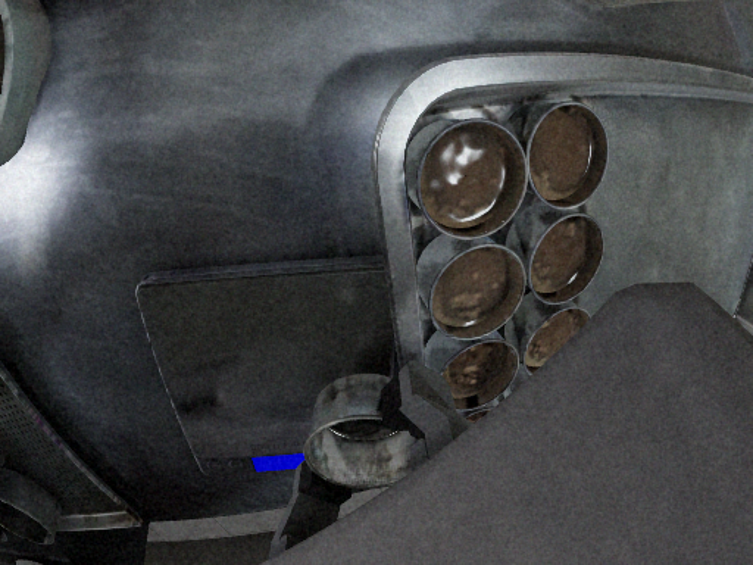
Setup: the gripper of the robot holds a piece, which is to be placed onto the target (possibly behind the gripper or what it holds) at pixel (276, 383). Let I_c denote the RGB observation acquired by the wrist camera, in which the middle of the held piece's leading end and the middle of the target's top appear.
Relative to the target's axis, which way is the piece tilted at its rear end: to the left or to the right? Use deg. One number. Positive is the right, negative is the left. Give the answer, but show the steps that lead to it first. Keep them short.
Leading end at (365,408)
20 mm back along its center line: (366,449)
If it were straight, that would be at (377,448)
The difference has a component of 11.0 px to the left
At about 2.86 px/mm, that's 11.0 / 2.86 = 3.8 mm
Its rear end leans asin(3.8 / 20) = 11° that way, so its leading end points to the right
Final answer: -11
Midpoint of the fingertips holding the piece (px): (364,424)
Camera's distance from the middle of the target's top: 16.7 cm
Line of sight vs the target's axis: 42°
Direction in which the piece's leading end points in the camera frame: [-0.03, -0.46, 0.89]
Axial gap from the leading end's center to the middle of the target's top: 22.5 mm
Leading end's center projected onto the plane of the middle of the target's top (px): (354,372)
